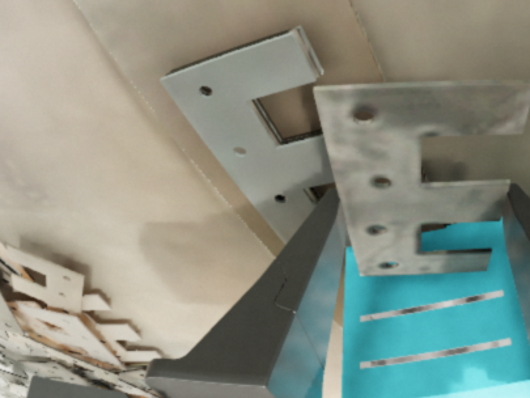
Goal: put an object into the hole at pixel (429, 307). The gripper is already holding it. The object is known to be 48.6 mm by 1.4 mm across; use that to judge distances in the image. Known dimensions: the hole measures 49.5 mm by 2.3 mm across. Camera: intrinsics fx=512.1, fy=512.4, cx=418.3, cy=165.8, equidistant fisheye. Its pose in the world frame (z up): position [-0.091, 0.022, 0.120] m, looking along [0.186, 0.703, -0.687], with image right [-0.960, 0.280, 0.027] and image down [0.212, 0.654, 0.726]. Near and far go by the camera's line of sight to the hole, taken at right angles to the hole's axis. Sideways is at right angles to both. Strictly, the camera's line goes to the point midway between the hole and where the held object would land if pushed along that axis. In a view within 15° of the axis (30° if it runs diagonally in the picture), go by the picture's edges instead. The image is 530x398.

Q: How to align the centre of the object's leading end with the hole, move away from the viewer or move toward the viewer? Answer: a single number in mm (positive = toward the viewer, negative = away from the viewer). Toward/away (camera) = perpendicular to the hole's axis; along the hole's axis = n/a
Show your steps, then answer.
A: Leading end at (423, 272), hole at (429, 307)
Gap along the axis ≈ 11.2 mm
Pushed straight in, it lands at (431, 286)
Its miss has a component of 17.6 px away from the viewer
Scale that way ≈ 2.13 px/mm
Offset = 17.6 / 2.13 = 8.3 mm
So: 8.3

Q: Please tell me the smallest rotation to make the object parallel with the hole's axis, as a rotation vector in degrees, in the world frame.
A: [8, 0, 16]

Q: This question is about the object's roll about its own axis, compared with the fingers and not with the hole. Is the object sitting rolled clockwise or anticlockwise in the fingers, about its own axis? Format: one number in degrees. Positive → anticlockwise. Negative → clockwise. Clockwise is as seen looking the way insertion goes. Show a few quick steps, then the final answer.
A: Across its leading end, its midline runs from (360, 274) to (486, 269)
Square in the fingers, that would run from (360, 274) to (486, 270)
So it's rolled about 1° anticlockwise
So: 1

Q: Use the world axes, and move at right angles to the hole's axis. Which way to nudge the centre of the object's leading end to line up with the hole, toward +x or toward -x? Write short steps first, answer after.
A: Move to the right ≈ -4.5 mm, along [-0.92, 0.00, -0.40]
Move away from the viewer ≈ -8.2 mm, along [0.40, 0.00, -0.92]
x: -4.5 × -0.92 + -8.2 × 0.4 = 0.9 mm
So: +x

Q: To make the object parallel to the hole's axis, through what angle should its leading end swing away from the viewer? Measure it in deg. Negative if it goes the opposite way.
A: -14

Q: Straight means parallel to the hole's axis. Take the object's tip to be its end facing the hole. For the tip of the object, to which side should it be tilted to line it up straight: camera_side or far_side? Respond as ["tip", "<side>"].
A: ["tip", "camera_side"]

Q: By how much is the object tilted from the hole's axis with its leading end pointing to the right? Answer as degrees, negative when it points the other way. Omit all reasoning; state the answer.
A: -11

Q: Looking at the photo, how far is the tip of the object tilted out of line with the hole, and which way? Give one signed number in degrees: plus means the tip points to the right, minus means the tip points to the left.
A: -11°

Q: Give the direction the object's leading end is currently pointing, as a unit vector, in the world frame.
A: [0.27, 0.95, -0.15]

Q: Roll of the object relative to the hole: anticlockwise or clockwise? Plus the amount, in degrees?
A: 2 degrees clockwise

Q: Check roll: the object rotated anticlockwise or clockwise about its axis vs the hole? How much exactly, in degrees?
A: 2 degrees clockwise

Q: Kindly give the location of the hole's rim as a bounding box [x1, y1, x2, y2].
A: [370, 292, 492, 319]

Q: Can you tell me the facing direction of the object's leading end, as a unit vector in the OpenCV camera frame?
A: [0.00, 0.57, 0.82]

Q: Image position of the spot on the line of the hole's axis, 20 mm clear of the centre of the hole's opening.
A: (415, 282)
